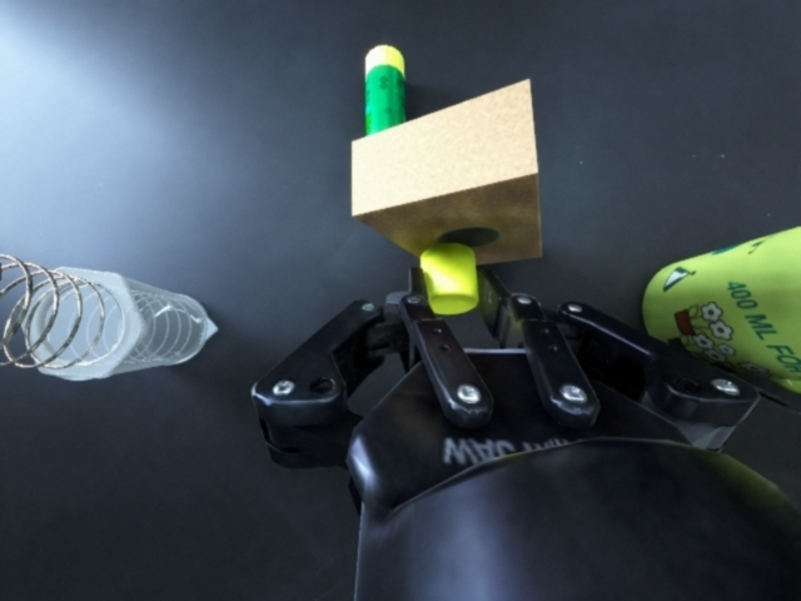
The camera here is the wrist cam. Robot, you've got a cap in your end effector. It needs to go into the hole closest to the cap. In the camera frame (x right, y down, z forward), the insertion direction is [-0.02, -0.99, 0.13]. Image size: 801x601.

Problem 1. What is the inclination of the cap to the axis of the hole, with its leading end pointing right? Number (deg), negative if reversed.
-1.4
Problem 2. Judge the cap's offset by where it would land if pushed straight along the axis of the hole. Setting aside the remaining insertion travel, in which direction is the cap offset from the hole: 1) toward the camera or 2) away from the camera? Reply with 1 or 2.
2
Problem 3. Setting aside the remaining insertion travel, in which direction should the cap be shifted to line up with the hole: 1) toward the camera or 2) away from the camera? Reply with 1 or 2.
1
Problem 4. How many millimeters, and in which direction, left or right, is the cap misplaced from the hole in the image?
11.6 mm, left
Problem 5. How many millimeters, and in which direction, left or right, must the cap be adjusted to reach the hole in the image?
11.6 mm, right
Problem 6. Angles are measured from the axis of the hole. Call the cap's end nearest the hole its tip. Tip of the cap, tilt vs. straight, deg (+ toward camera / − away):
-16.6°
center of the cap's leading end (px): (447, 258)
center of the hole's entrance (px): (467, 238)
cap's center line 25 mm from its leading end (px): (449, 297)
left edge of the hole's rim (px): (437, 241)
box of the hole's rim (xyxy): [437, 227, 499, 247]
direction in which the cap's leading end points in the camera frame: [0.01, -0.91, 0.41]
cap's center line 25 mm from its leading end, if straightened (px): (449, 301)
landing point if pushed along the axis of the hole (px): (446, 248)
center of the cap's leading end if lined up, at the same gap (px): (468, 249)
